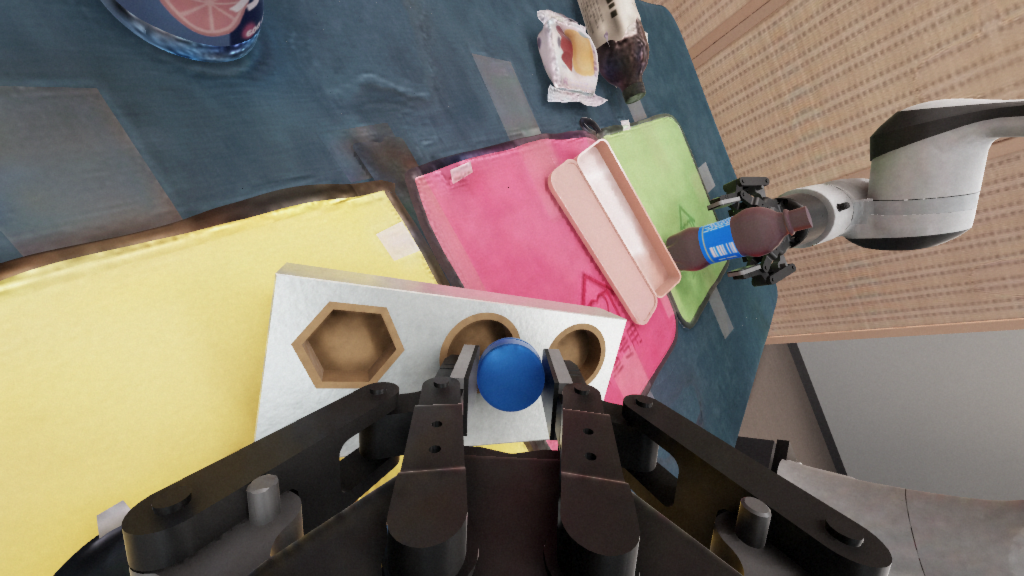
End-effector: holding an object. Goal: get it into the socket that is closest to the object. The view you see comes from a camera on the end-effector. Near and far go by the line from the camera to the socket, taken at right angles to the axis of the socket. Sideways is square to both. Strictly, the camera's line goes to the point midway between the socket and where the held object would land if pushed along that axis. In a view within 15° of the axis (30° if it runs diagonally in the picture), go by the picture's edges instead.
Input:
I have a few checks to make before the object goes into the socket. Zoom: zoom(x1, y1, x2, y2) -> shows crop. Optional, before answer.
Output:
zoom(410, 250, 600, 440)
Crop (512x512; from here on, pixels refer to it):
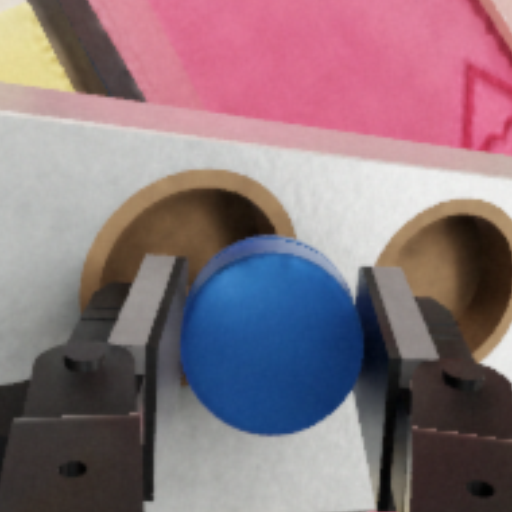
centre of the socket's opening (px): (195, 280)
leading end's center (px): (270, 320)
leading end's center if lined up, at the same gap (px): (213, 301)
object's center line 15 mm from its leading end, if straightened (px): (309, 361)
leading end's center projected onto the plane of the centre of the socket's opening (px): (249, 299)
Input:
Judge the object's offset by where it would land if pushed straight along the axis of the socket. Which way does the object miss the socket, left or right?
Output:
right
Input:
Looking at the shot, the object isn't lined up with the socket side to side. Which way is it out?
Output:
Right
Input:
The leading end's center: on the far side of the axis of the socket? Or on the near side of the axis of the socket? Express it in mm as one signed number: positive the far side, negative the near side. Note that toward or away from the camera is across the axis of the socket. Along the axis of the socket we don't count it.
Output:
11
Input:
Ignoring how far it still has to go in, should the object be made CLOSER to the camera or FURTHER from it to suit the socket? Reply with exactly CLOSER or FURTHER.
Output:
CLOSER
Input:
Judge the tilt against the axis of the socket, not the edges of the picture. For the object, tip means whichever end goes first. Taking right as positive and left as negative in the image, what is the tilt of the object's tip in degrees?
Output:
9.7°
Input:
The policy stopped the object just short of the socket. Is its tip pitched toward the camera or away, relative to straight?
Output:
Its tip is pitched away from the camera.
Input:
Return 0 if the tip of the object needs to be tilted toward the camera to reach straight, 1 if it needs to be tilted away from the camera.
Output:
0
